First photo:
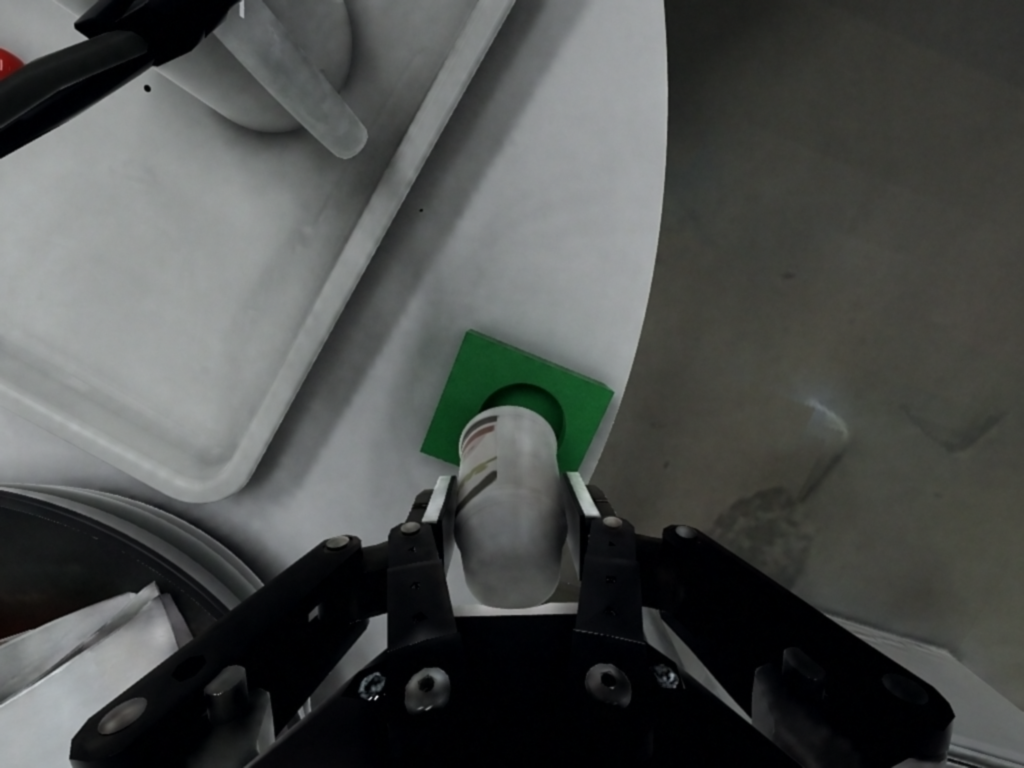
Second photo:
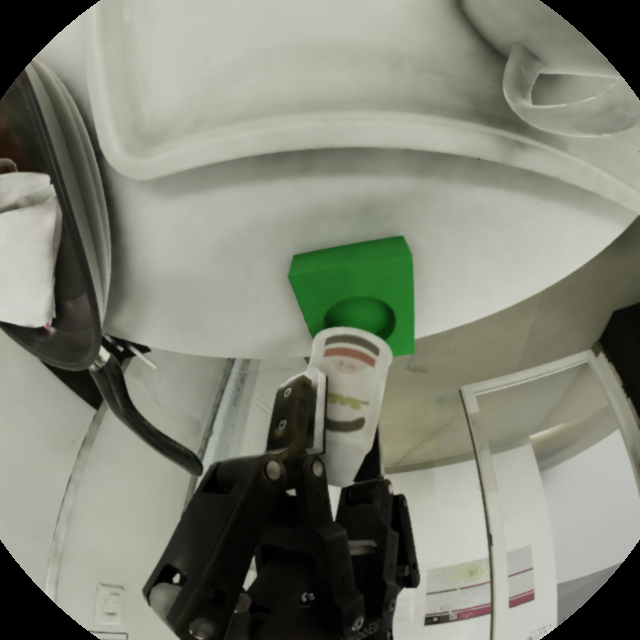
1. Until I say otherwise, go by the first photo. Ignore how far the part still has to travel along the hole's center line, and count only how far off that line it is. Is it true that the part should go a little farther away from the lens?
No

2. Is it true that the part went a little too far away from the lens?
Yes

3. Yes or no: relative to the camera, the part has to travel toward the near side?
Yes

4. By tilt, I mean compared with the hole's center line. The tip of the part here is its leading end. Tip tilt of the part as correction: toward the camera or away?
As correction, the tip should be tilted 15.8° away from the camera.

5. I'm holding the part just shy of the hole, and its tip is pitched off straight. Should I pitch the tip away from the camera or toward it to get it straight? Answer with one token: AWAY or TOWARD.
AWAY

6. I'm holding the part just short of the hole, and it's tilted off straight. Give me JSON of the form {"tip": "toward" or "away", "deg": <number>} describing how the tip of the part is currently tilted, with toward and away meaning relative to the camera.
{"tip": "toward", "deg": 15.8}

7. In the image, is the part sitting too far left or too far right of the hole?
Left
